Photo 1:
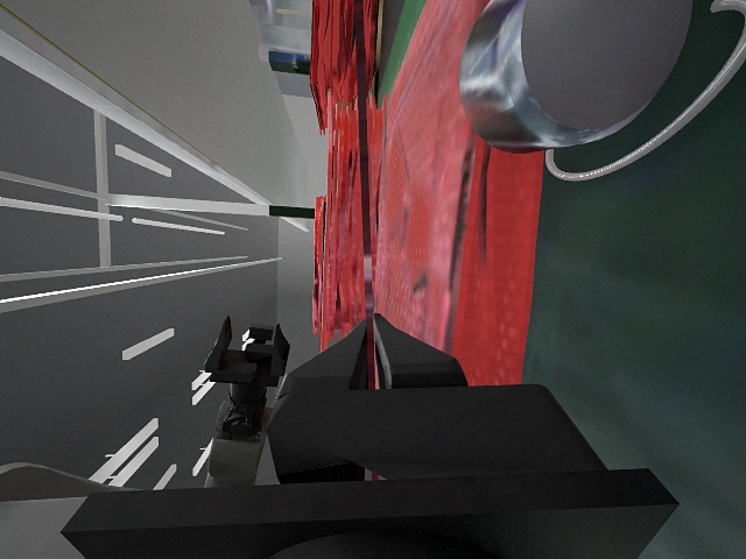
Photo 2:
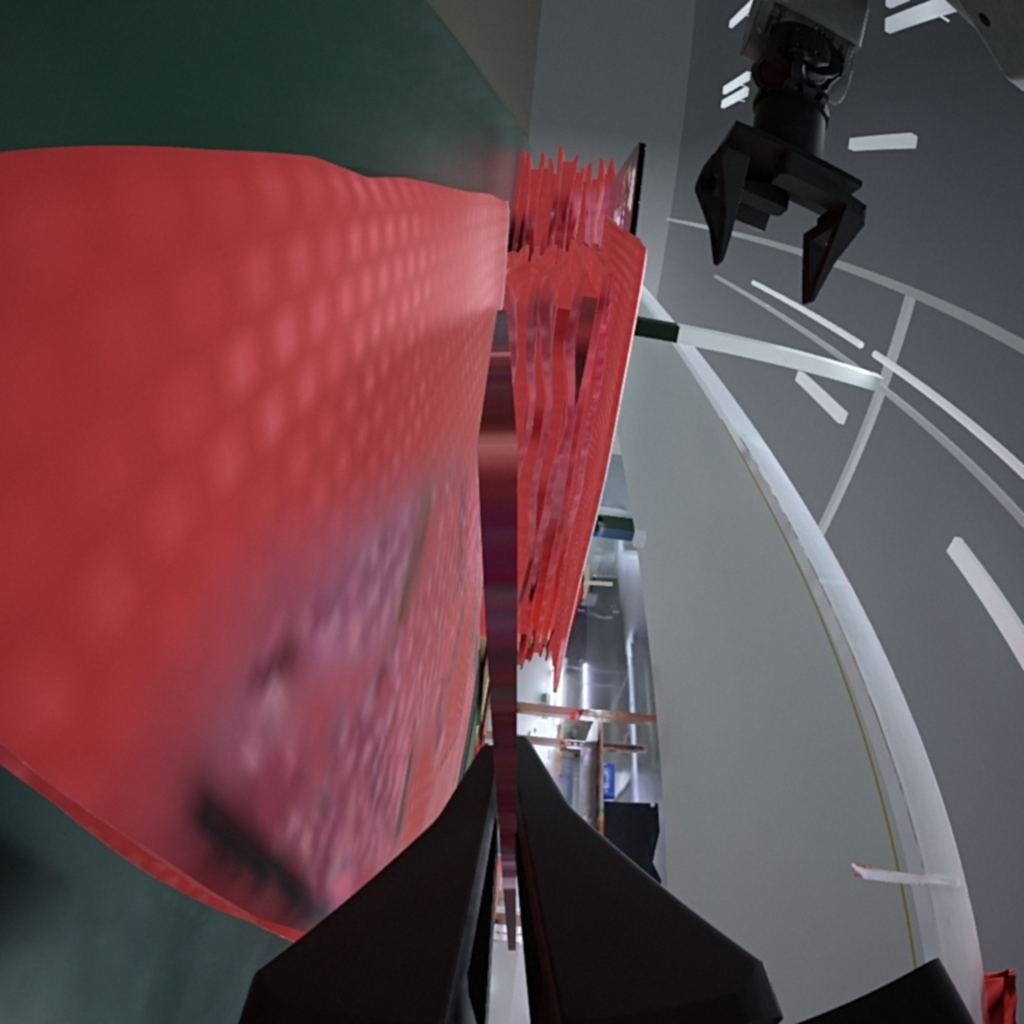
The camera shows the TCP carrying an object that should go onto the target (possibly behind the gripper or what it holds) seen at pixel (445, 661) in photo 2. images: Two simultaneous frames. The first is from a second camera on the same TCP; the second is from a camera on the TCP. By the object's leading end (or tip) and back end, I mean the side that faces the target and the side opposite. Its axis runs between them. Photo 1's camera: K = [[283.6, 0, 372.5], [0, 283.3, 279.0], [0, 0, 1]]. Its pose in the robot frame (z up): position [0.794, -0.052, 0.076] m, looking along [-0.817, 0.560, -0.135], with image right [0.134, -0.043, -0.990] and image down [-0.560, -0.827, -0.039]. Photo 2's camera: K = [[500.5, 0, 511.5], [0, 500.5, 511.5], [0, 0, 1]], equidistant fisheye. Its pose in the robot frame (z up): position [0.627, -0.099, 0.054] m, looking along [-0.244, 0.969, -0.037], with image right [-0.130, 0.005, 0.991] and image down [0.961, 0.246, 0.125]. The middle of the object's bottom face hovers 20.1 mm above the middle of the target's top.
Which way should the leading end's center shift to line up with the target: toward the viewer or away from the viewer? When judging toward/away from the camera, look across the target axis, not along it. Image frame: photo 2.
Toward
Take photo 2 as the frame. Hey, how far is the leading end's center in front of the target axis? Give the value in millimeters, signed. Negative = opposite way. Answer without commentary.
-8
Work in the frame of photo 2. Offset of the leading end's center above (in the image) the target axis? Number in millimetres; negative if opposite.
-3
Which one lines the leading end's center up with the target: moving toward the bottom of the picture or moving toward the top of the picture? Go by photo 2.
Up
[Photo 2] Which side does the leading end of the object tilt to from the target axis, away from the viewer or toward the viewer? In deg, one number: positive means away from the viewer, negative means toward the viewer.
0
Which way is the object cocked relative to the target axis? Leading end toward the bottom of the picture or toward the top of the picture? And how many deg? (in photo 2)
8° down
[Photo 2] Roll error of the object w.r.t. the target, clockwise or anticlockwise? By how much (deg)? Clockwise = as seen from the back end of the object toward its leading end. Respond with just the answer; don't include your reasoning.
4° clockwise
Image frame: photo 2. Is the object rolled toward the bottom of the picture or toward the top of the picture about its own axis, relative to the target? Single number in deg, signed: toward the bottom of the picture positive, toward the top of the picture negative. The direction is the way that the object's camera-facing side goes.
-4
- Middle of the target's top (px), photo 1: (397, 254)
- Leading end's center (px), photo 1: (370, 240)
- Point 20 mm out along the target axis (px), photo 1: (370, 253)
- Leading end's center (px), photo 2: (501, 679)
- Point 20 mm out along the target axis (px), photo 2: (502, 670)
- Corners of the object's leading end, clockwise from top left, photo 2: (497, 289), (505, 707), (508, 953), (477, 460)
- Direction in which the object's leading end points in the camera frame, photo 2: [-1.00, 0.01, -0.01]
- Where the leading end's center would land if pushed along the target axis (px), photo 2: (447, 671)
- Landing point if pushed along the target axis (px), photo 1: (397, 242)
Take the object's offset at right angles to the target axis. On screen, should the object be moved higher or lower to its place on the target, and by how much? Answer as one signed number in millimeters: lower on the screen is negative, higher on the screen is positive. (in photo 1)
-9 mm
